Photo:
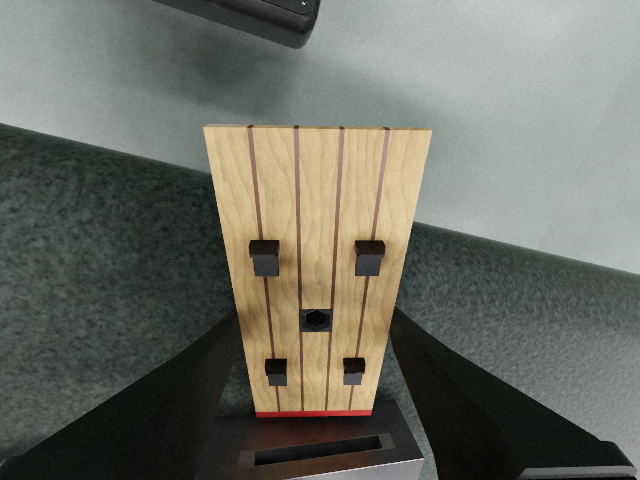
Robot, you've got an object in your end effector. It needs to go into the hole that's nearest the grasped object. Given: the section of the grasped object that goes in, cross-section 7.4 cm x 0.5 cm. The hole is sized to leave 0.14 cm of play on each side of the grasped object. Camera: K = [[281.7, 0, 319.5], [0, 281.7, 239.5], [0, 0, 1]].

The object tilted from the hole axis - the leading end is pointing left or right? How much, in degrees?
right, 3°
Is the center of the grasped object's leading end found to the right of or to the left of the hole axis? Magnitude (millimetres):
left, 7 mm
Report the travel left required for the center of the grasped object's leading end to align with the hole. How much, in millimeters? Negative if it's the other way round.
-7
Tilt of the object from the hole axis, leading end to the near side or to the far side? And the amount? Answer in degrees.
far side, 12°
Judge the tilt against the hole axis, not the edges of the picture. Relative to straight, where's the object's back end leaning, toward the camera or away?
It's leaning toward the camera.
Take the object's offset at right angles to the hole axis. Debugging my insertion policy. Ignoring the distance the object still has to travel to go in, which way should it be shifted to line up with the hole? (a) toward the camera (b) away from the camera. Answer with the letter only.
a
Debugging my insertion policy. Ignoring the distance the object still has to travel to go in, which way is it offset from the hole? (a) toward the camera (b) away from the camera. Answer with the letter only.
b
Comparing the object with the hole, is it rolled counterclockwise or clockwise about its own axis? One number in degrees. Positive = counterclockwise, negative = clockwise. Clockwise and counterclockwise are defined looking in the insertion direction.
-9
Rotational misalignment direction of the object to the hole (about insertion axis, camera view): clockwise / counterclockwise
clockwise
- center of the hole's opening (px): (320, 449)
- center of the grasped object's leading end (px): (314, 412)
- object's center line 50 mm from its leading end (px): (315, 365)
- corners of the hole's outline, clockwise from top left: (254, 451), (377, 435), (382, 448), (254, 466)
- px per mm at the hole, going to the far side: 1.7
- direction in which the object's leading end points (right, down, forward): [-0.02, 0.85, 0.52]
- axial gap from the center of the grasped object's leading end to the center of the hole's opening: 6 mm
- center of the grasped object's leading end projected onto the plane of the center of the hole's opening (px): (313, 418)
